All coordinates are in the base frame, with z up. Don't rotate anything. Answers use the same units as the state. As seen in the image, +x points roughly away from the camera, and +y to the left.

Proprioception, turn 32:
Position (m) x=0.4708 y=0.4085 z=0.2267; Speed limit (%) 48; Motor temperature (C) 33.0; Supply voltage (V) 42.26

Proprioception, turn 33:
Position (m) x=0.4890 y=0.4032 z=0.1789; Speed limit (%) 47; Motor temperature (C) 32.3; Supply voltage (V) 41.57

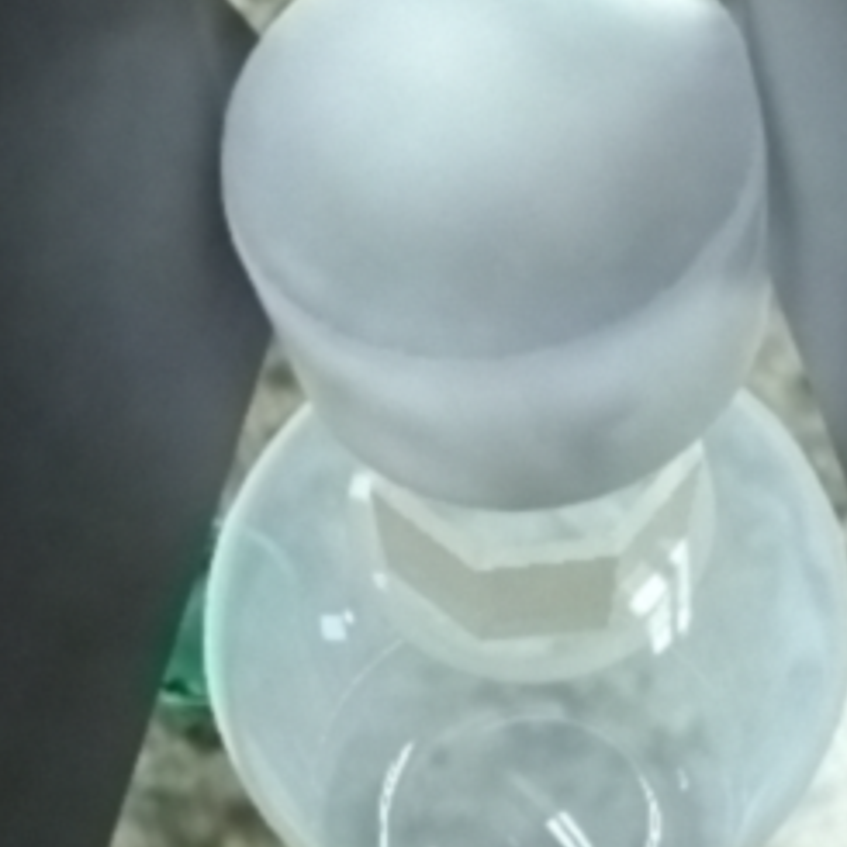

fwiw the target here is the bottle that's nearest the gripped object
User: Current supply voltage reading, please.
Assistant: 41.57 V
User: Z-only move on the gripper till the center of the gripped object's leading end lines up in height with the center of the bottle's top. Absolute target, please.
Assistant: x=0.4890 y=0.4032 z=0.1648
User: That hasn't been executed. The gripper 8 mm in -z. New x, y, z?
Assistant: x=0.4890 y=0.4032 z=0.1709
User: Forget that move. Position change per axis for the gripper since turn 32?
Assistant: x=0.0182 y=-0.0053 z=-0.0478
